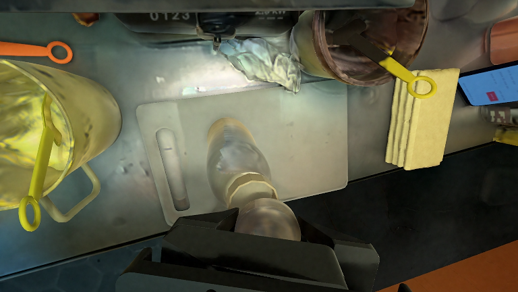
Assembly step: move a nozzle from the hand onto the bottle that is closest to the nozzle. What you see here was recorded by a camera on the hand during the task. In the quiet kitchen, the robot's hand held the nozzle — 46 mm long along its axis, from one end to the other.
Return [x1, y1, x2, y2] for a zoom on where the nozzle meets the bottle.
[190, 160, 320, 290]
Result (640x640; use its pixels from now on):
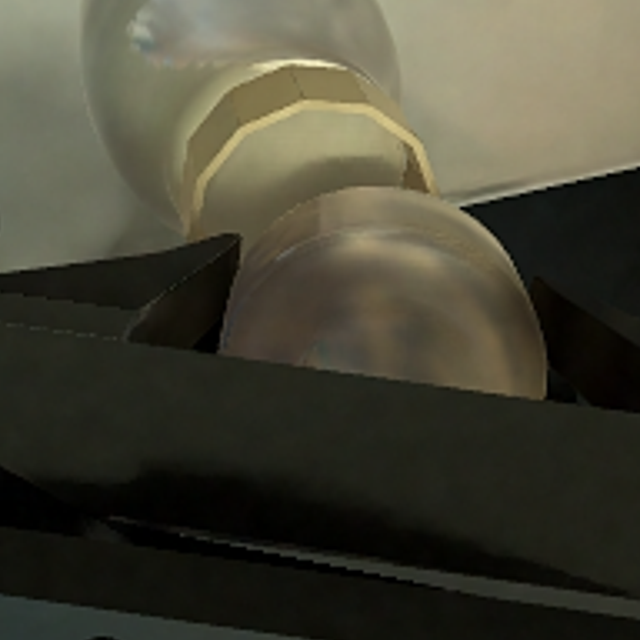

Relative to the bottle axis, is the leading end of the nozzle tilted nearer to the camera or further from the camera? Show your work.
Leading end at (377, 321)
10 mm back along its center line: (375, 355)
If it were straight, that would be at (394, 362)
The difference has a component of 12.1 px nearer to the camera
At about 6.03 px/mm, that's 12.1 / 6.03 = 2.0 mm
Its tail end leans asin(2.0 / 10) = 12° that way, so its leading end points further from the camera
Answer: Further

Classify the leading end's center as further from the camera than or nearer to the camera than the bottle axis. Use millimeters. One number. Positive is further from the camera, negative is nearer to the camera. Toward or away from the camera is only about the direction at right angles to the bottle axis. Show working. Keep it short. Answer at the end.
Leading end at (377, 321), bottle at (316, 218)
Gap along the axis ≈ 10.9 mm
Pushed straight on, it lands at (360, 280)
Its miss has a component of 74.4 px further from the camera
Scale that way ≈ 5.65 px/mm
Offset = 74.4 / 5.65 = 13.2 mm
Answer: 13.2

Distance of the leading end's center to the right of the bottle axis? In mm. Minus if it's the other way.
2.7

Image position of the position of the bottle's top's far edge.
(357, 319)

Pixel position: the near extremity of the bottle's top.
(272, 110)

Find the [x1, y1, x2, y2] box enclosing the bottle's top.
[187, 100, 438, 330]

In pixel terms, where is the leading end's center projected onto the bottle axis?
(331, 256)
